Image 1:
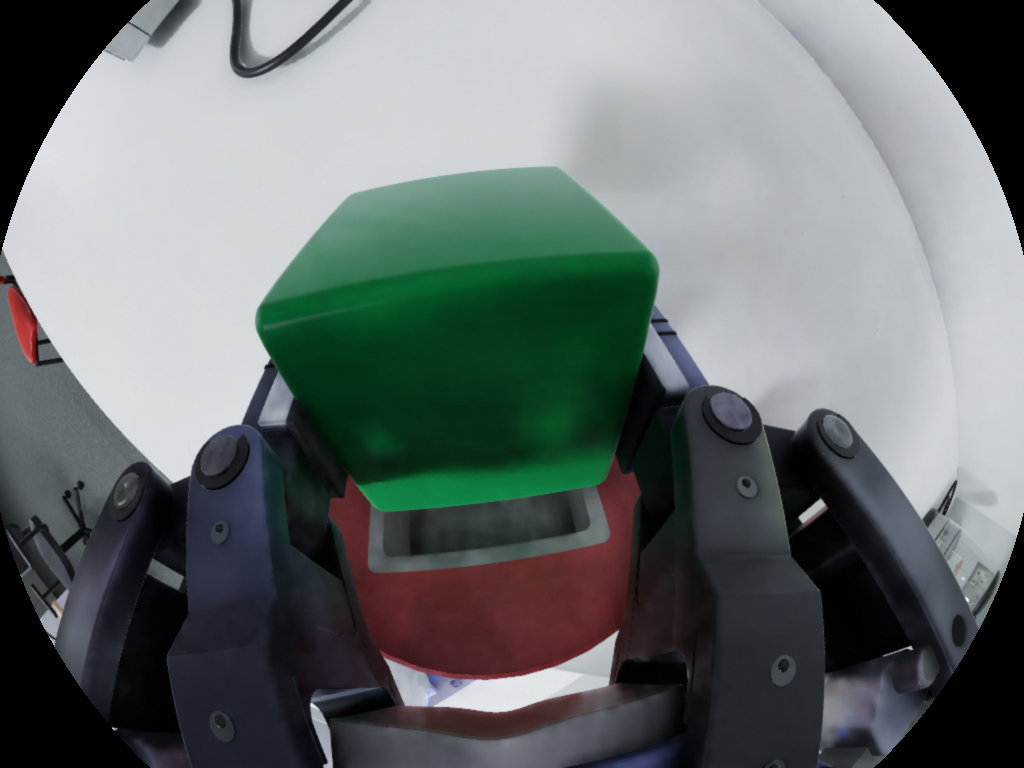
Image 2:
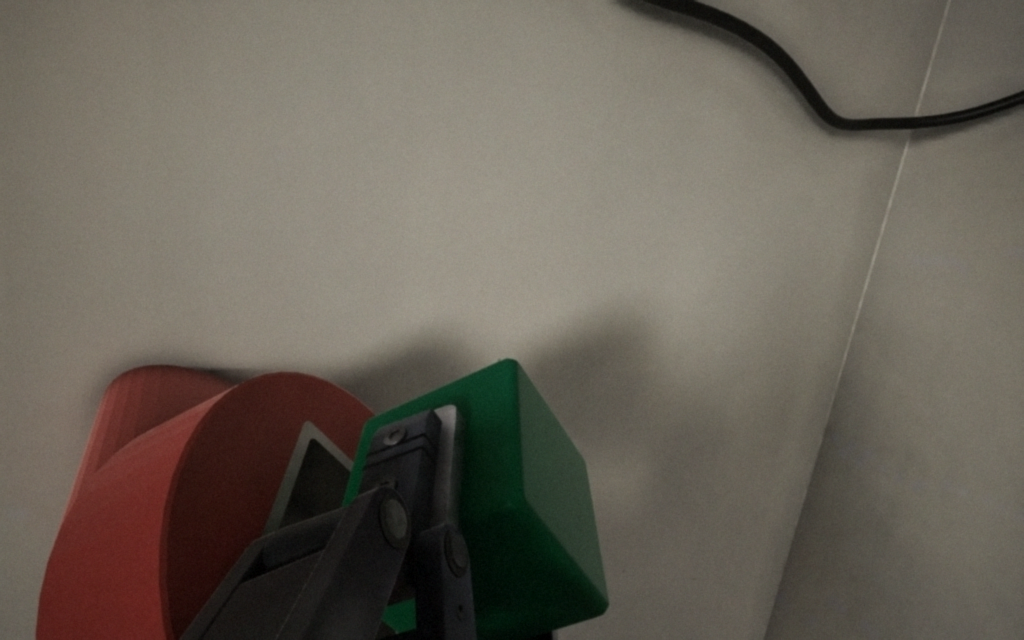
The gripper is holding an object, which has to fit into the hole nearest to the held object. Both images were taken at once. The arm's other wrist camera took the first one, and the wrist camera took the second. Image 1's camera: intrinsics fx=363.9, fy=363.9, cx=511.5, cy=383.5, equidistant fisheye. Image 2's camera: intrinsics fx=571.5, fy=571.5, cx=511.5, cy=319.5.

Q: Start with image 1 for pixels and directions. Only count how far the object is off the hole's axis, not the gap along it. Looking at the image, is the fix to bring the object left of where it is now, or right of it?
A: The fix is to bring it left.

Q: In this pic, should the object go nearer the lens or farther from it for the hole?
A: Nearer
